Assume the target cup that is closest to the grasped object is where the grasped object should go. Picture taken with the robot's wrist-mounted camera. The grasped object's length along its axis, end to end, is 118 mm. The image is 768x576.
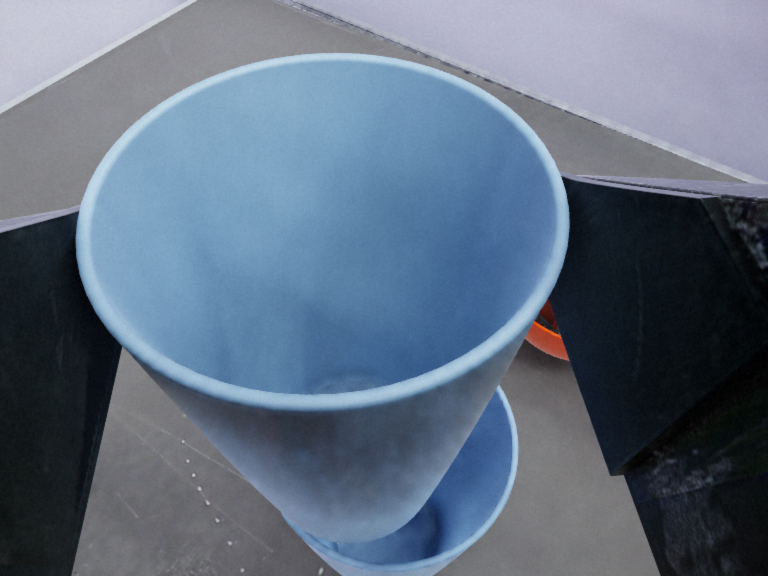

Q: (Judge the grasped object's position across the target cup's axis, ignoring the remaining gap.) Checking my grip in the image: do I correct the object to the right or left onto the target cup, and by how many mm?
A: Right, 12.5 mm
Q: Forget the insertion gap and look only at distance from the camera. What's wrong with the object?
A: Too close to the camera.
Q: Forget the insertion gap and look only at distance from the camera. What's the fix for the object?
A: Move it away from the camera.
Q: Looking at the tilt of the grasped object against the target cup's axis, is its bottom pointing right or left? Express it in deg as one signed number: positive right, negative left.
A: 0
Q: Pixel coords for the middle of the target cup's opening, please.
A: (390, 431)
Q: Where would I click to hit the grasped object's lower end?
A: (352, 454)
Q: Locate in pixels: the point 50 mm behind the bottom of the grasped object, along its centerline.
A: (345, 381)
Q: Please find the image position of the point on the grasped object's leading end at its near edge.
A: (352, 544)
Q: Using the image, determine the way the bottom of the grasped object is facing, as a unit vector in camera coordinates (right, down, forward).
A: [-0.01, 0.60, 0.80]
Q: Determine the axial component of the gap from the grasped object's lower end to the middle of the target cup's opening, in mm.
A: 1.7 mm
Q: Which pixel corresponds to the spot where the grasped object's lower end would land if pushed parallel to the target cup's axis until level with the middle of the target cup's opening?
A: (352, 456)
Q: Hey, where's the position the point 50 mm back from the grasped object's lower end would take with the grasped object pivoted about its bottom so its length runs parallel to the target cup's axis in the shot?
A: (346, 381)
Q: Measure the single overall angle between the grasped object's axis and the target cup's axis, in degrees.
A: 0°
